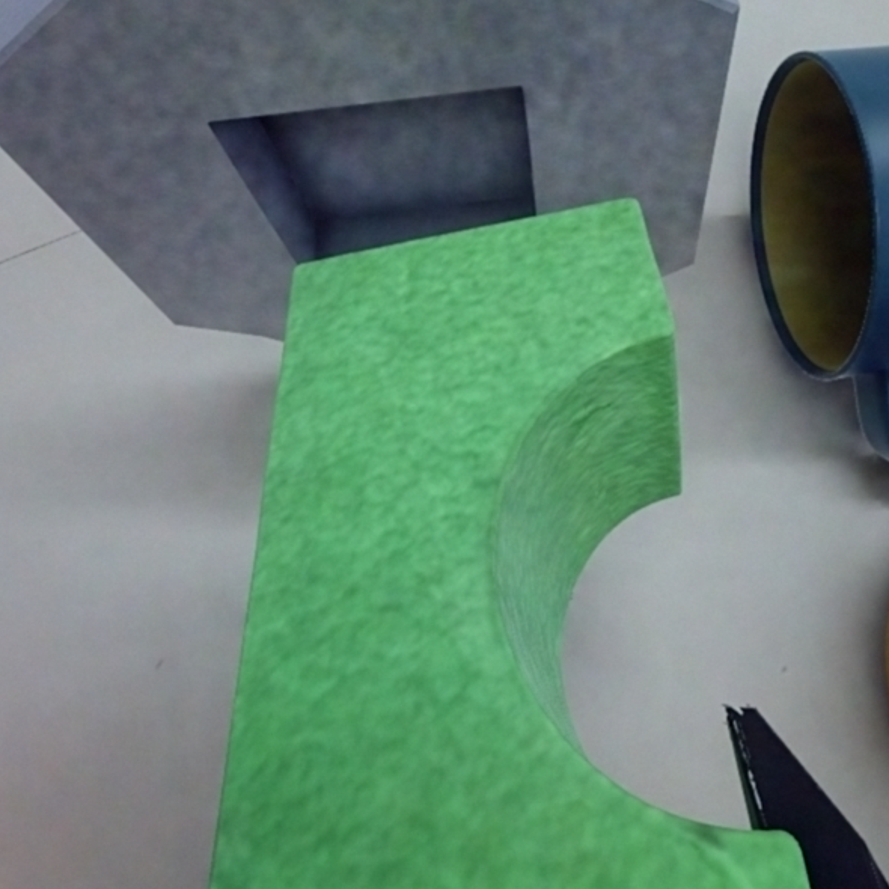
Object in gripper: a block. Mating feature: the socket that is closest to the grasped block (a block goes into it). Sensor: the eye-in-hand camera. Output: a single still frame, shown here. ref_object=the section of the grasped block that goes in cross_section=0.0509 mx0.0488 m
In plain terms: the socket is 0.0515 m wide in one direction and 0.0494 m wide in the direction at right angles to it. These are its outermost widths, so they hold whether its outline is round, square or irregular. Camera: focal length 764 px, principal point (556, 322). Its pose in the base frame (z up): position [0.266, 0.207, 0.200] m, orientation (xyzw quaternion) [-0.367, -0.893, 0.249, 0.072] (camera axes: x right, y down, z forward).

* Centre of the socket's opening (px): (399, 200)
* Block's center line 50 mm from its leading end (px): (524, 638)
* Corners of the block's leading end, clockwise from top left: (293, 262), (636, 194), (657, 379), (402, 426)
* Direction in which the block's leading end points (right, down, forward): [-0.11, -0.78, 0.61]
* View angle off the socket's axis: 50.3°
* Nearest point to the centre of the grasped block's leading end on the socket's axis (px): (400, 345)
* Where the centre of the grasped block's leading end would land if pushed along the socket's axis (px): (489, 184)
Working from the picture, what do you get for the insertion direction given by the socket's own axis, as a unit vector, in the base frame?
[-0.61, -0.79, 0.00]
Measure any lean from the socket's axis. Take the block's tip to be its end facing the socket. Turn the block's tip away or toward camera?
toward
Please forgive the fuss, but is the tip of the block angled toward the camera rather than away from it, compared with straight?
No
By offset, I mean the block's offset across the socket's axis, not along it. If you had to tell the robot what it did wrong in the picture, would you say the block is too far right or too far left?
I'd say it's too far right.
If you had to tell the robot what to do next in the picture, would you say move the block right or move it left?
I'd say move it left.
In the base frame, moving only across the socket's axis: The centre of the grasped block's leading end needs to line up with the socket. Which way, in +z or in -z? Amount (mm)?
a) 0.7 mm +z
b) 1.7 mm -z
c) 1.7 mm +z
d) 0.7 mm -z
b
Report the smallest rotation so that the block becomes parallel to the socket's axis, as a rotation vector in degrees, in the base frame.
[-6, 5, -1]
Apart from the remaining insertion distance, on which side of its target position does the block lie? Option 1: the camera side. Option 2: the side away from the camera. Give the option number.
1
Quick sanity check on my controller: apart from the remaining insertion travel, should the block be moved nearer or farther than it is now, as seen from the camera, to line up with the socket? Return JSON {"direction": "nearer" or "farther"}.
{"direction": "farther"}
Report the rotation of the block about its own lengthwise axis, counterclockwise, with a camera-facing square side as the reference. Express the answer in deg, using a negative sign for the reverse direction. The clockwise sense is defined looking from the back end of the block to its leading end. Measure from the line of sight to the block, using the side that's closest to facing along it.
10.1
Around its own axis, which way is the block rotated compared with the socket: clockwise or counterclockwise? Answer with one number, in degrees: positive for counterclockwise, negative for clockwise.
5.6
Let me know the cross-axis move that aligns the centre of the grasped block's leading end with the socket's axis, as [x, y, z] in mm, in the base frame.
[13.6, -10.6, -1.7]
